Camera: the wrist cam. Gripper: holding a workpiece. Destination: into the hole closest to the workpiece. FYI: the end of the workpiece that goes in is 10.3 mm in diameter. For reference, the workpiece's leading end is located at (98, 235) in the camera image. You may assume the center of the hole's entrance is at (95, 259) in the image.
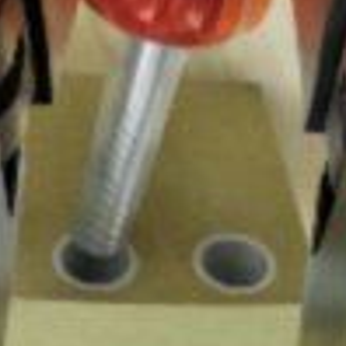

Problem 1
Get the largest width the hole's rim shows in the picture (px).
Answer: 70
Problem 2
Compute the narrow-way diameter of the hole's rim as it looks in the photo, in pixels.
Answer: 49
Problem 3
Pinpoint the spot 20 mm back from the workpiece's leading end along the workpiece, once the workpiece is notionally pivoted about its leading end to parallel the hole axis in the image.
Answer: (109, 149)
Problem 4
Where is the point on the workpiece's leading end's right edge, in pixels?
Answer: (127, 241)
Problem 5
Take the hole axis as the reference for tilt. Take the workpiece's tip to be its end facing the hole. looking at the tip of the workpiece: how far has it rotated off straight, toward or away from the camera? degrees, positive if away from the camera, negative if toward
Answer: +3°
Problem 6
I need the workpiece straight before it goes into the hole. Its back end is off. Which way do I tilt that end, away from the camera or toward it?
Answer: Away from the camera.
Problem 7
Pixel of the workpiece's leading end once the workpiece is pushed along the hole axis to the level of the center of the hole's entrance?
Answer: (96, 252)
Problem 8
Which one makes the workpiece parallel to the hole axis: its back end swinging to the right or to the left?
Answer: left
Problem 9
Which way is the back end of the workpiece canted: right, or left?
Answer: It's canted right.
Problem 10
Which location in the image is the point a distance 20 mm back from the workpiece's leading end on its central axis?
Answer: (121, 154)
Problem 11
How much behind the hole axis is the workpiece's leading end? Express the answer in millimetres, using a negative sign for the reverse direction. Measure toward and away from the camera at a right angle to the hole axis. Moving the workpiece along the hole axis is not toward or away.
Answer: 2
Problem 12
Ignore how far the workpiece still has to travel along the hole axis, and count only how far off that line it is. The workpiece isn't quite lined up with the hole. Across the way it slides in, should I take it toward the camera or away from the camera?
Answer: toward
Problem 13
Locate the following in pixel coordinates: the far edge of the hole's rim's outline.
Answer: (98, 235)
